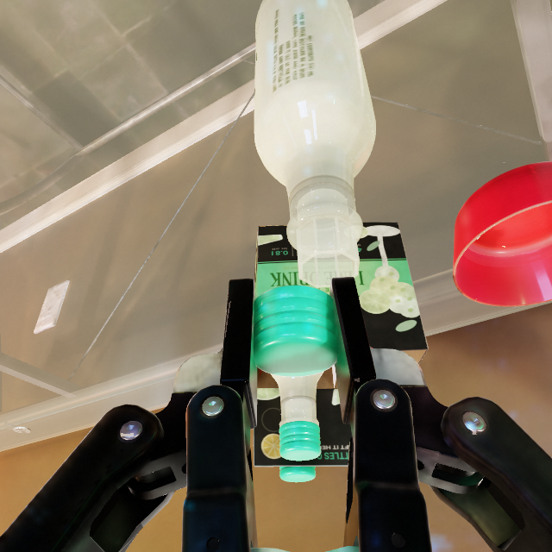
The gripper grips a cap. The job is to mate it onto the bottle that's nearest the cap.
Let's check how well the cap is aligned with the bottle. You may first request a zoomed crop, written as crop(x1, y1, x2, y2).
crop(180, 160, 430, 410)
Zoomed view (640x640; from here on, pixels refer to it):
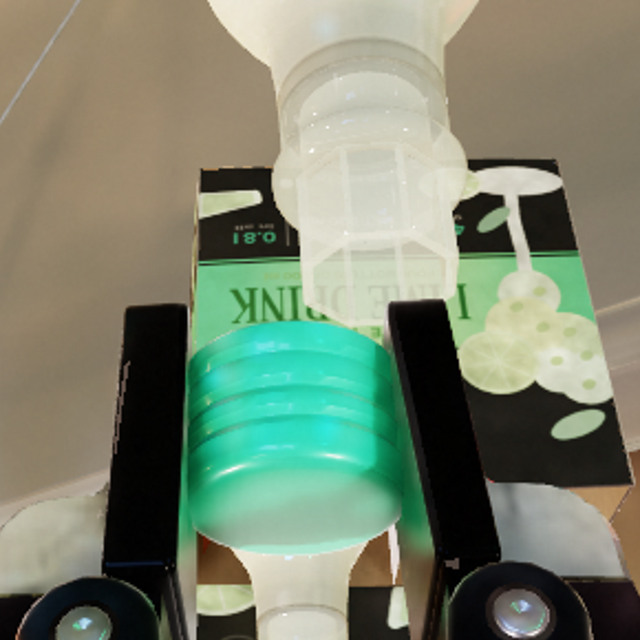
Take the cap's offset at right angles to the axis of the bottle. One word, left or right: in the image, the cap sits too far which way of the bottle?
left
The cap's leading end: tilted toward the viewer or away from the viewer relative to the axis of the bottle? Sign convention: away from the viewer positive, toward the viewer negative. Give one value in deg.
-1
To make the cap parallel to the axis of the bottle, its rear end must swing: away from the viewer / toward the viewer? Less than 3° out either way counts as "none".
none
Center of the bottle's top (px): [379, 280]
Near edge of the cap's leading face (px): [281, 315]
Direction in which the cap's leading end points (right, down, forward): [-0.01, -0.82, 0.58]
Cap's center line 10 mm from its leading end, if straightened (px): [292, 451]
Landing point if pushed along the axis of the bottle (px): [285, 290]
